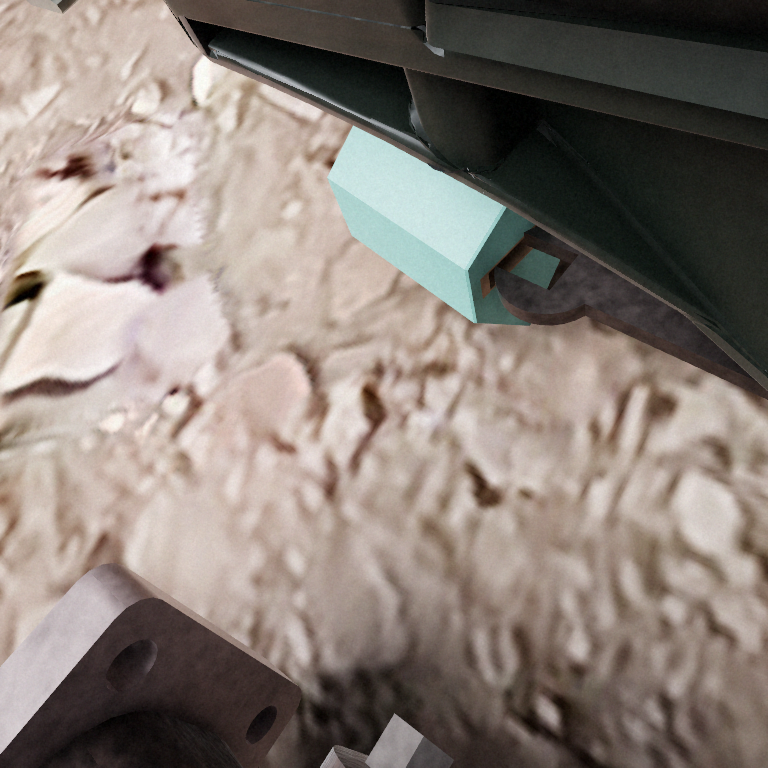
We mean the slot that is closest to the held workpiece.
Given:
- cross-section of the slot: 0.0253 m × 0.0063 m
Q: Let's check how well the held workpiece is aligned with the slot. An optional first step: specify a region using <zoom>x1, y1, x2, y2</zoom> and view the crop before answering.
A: <zoom>380, 100, 740, 460</zoom>
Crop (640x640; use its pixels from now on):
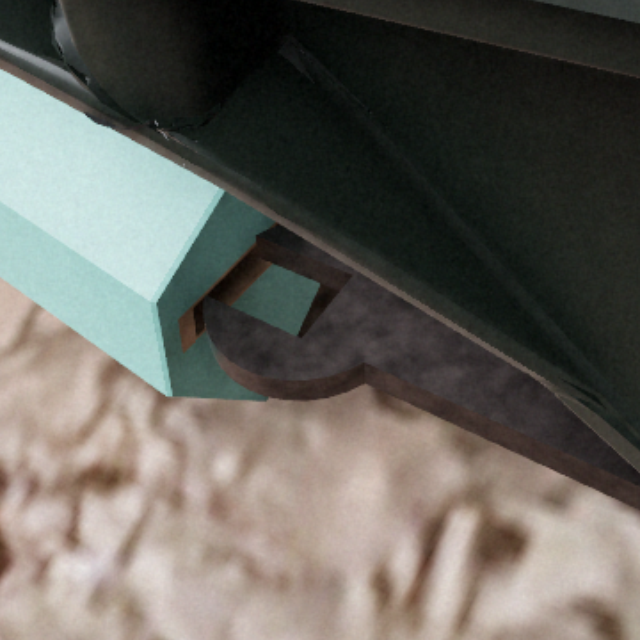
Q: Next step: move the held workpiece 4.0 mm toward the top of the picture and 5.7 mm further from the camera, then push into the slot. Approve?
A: No. Tilt the held workpiece's back end 7° toward the bottom of the picture and 3° further from the camera, pivoting on its leading end. Then make that move, and slide it straight in.
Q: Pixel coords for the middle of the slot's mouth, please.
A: (263, 254)
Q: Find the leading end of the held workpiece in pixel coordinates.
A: (232, 275)
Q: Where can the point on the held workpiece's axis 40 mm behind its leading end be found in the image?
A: (558, 417)
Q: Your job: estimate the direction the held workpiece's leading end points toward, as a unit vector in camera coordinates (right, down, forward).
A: [-0.71, -0.47, 0.53]
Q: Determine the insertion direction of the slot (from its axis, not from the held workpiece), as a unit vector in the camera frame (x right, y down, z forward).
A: [-0.68, -0.58, 0.45]
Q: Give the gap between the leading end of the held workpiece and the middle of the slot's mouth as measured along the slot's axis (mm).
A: 0.7 mm
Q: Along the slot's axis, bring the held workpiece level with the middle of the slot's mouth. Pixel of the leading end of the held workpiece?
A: (228, 273)
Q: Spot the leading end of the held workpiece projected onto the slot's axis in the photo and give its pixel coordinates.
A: (267, 256)
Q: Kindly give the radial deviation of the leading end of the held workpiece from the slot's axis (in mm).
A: 7.0 mm
